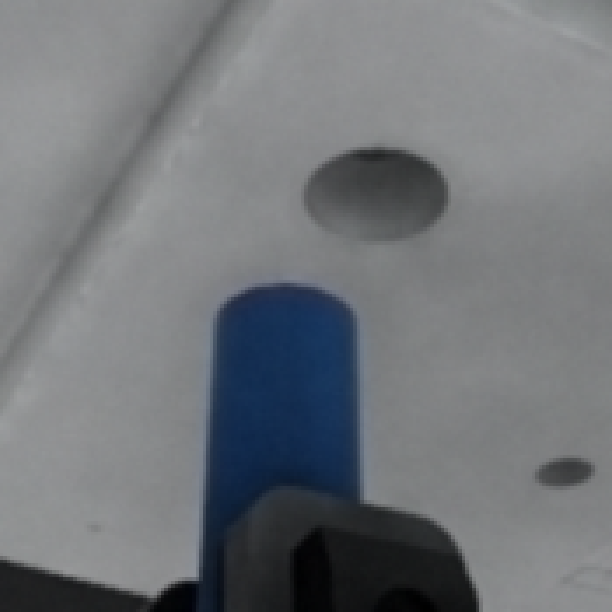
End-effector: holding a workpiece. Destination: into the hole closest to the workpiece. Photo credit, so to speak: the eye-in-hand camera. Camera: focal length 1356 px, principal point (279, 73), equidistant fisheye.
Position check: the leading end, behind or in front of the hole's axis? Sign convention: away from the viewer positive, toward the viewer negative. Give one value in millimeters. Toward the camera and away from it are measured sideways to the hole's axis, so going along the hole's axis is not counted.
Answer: +1.9
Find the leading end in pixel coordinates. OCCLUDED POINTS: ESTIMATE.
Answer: (285, 325)
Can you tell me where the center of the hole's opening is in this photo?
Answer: (376, 198)
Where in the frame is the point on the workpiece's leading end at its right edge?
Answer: (358, 324)
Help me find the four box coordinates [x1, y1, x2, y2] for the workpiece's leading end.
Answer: [213, 280, 357, 365]
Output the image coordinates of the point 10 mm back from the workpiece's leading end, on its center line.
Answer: (284, 400)
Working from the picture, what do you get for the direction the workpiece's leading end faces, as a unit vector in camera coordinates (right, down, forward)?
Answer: [0.02, -0.68, 0.73]
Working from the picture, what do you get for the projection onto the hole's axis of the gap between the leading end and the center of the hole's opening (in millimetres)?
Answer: 16.8
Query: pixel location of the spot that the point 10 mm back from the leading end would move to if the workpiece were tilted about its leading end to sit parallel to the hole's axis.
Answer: (283, 401)
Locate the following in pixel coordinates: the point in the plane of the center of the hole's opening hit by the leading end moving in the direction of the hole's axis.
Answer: (289, 209)
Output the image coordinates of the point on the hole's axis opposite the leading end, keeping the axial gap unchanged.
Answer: (379, 314)
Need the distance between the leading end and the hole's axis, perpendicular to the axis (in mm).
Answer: 10.4
